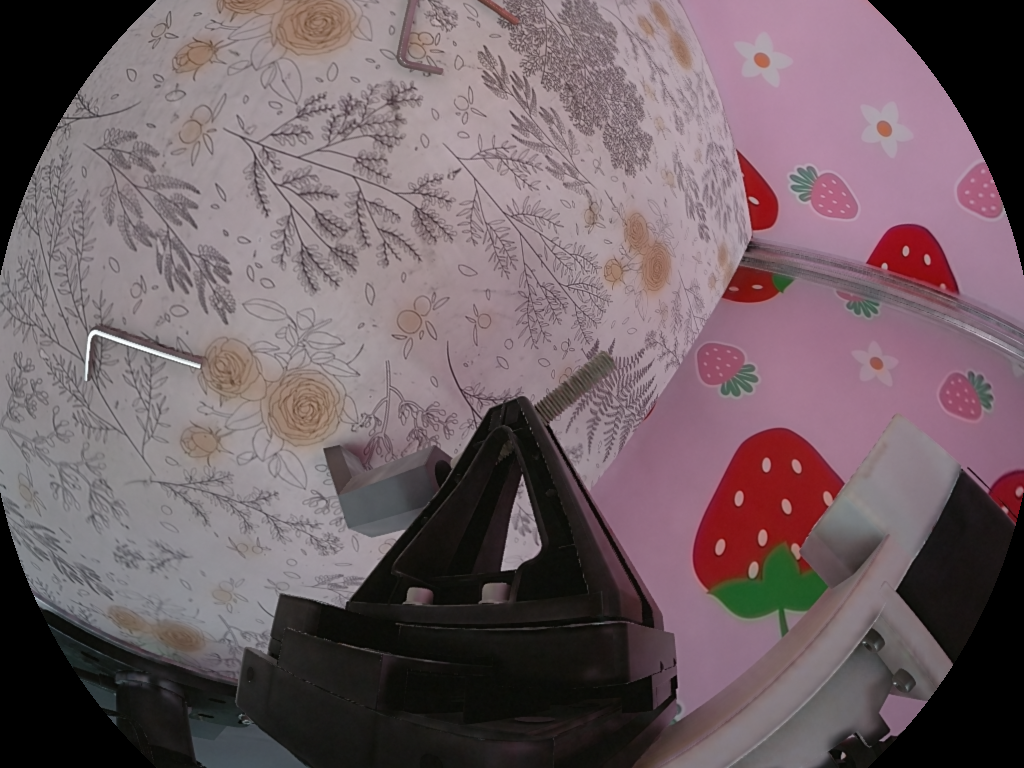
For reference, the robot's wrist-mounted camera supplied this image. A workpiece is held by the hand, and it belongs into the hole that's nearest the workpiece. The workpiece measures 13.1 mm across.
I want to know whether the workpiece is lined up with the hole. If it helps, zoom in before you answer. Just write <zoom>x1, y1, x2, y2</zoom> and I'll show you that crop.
<zoom>330, 350, 570, 590</zoom>
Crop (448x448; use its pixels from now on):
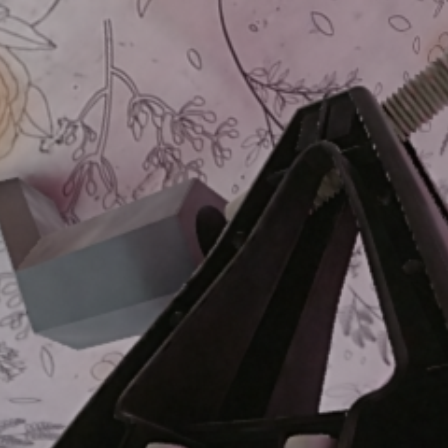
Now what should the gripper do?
Swing the workpiece's rear end 17 deg toward the bottom of the picture and 8 deg toward the viewer, pivoting on its leading end. Move the workpiece 9 mm away from the viewer. Then push it straight in.
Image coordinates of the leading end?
(246, 235)
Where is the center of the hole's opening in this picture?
(218, 241)
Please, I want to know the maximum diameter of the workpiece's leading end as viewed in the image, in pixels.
73 px
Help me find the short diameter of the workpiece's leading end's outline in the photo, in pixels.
21 px
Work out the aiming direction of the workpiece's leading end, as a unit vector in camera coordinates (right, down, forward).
[-0.78, 0.63, 0.03]
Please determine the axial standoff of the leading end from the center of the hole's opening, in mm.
11 mm
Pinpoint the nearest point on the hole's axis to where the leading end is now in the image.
(264, 225)
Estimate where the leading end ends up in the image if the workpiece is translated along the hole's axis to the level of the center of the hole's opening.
(198, 252)
